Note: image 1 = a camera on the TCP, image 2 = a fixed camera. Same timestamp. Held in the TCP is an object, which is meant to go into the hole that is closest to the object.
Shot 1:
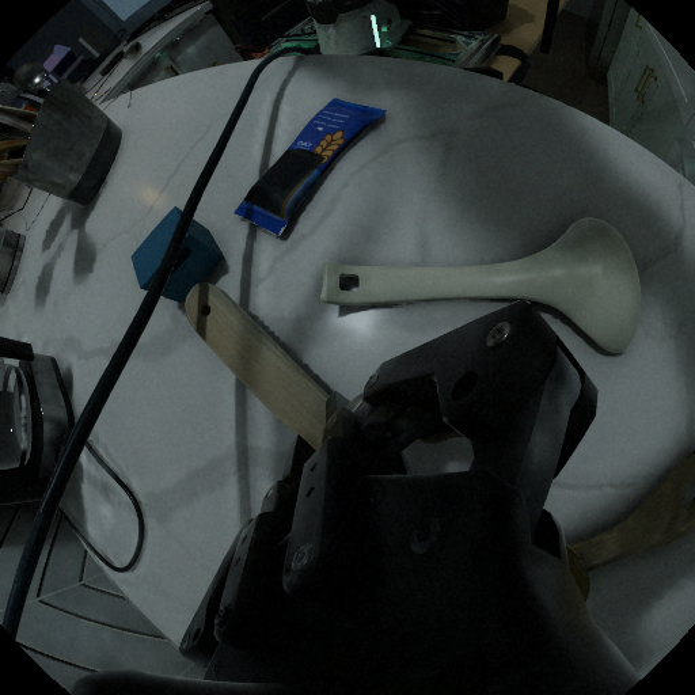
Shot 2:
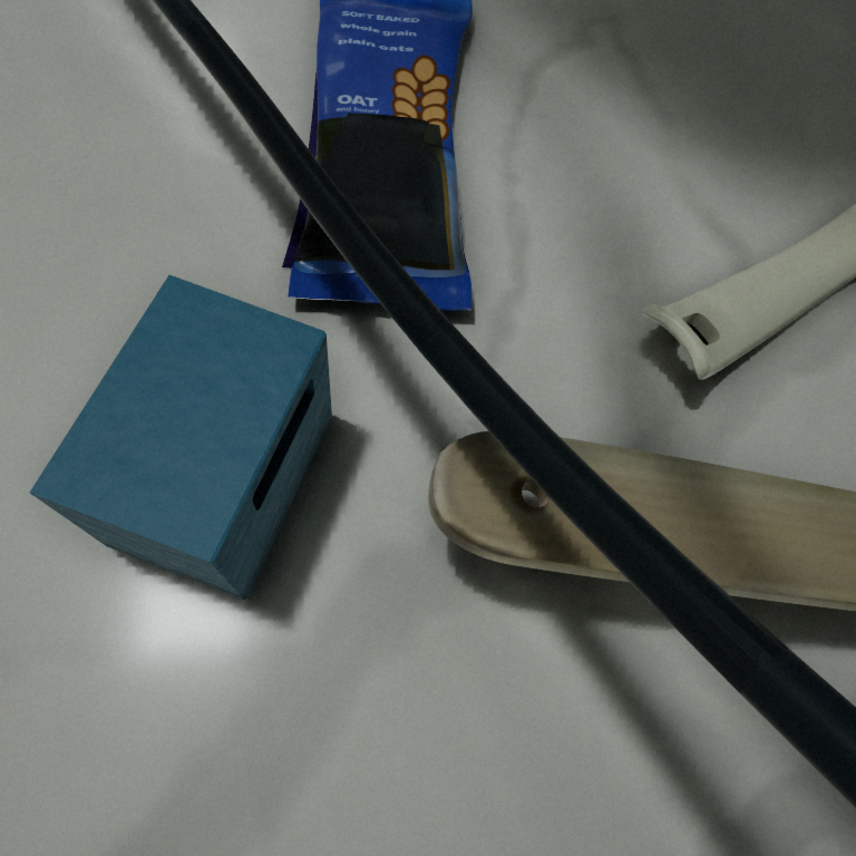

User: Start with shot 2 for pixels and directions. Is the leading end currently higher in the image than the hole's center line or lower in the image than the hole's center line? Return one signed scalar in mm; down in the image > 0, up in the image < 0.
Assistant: -3.0
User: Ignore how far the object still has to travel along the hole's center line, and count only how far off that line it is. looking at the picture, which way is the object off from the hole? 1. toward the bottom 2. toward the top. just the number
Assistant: 2
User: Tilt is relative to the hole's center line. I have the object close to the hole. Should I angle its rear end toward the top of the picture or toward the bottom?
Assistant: Bottom
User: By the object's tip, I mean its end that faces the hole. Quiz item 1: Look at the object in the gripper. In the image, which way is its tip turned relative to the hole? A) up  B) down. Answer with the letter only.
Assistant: B
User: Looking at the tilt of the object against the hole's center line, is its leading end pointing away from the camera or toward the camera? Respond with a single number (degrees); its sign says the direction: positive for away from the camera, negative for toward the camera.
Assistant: -5
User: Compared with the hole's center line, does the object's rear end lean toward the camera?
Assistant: No
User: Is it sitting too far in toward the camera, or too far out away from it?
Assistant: Too far out away from it
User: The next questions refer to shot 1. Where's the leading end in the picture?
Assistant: (193, 292)
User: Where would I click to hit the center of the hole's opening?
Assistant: (175, 263)
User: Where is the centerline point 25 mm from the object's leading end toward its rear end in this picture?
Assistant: (214, 316)
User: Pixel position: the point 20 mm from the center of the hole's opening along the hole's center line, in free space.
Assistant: (183, 284)
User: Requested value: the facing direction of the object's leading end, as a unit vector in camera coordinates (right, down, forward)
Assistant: [-0.73, -0.64, 0.24]
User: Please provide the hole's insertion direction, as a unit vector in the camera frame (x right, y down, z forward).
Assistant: [-0.58, -0.78, 0.25]
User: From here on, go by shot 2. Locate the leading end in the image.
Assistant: (430, 481)
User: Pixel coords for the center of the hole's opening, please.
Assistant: (285, 443)
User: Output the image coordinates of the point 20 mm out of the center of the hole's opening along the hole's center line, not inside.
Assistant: (376, 477)
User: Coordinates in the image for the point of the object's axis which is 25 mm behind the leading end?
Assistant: (548, 502)
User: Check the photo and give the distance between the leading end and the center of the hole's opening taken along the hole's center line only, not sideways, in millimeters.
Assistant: 30.4
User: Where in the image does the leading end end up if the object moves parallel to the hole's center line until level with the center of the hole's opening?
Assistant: (292, 430)
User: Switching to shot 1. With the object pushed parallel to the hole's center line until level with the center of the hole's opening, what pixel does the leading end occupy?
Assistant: (179, 260)
